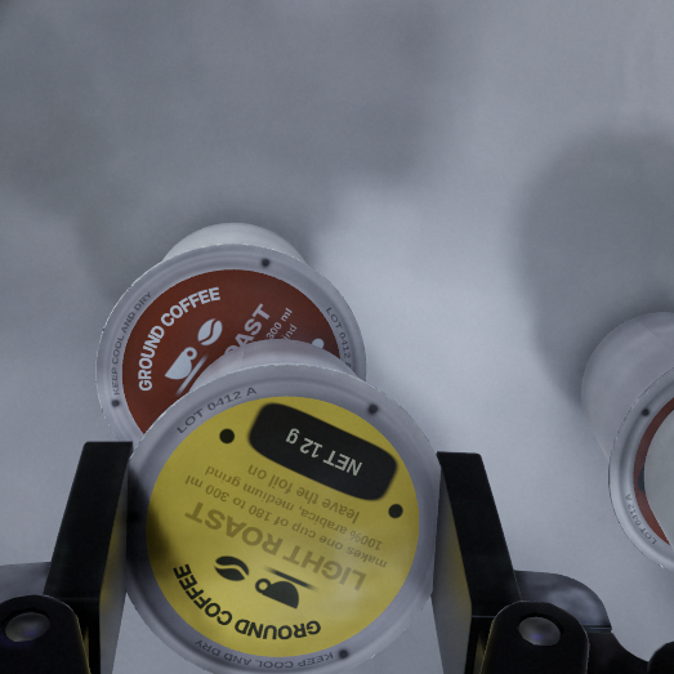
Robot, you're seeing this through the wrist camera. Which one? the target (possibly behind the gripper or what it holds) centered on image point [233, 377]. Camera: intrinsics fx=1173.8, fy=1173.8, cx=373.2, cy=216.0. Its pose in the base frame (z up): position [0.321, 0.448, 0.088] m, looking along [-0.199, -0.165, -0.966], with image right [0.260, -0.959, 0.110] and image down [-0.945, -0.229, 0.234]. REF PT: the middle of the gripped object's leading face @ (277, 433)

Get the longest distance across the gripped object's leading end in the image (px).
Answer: 199

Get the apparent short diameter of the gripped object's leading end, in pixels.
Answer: 189

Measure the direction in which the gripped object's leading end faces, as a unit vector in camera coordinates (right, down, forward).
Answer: [-0.10, -0.13, 0.99]

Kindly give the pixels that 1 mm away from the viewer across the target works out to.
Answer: 5.0

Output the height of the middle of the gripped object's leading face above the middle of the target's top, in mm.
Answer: 2

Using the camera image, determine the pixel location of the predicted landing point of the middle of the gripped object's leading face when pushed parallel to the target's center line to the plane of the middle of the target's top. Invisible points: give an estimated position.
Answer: (277, 428)

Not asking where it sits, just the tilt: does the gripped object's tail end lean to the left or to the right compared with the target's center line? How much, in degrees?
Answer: 0°

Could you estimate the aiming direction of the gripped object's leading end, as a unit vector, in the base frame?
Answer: [-0.10, -0.03, -0.99]

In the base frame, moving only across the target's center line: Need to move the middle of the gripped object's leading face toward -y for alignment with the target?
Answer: no

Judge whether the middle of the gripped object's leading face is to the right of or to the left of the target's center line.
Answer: right

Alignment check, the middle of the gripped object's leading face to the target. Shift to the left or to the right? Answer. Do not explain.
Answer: left

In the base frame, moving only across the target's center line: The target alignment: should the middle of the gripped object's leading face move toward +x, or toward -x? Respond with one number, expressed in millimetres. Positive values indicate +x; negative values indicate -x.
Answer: 8

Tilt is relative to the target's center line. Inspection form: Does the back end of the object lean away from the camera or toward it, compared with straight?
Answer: The back end leans 6° toward the camera.

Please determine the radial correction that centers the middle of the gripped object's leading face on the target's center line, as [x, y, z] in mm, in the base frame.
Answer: [8.2, 10.4, 0.0]

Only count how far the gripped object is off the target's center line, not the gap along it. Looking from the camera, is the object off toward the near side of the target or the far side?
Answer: Far side

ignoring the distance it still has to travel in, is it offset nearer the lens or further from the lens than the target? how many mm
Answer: further from the lens, 11 mm

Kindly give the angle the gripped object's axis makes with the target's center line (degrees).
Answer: 6
